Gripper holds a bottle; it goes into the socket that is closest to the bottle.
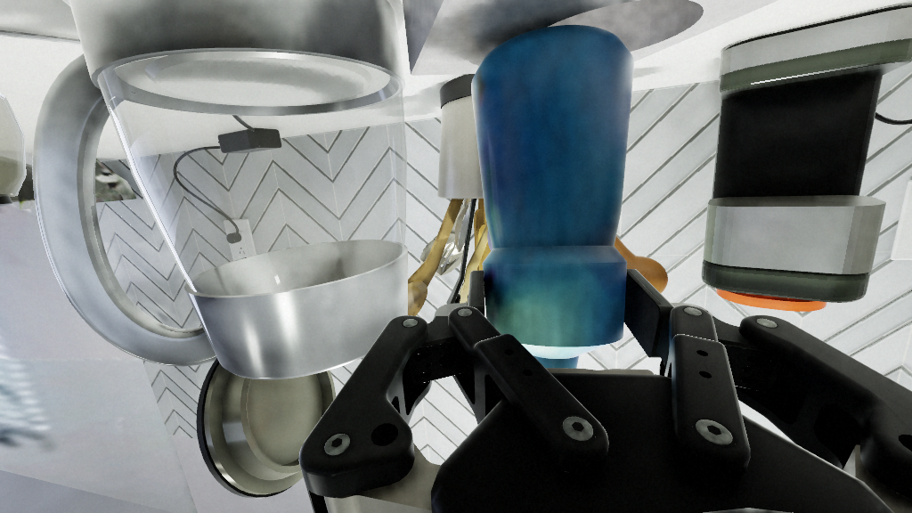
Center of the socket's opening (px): (604, 37)
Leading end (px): (547, 71)
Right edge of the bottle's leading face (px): (627, 57)
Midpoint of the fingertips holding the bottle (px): (549, 284)
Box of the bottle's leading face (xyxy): [475, 23, 628, 103]
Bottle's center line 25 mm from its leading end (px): (548, 124)
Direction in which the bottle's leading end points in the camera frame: [-0.02, -1.00, 0.00]
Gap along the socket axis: 11.2 mm
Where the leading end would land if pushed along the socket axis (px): (547, 45)
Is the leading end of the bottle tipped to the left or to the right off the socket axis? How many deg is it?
1° left
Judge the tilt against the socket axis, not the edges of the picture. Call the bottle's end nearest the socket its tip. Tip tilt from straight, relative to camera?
15° away from the camera.
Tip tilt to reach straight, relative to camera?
15° toward the camera.
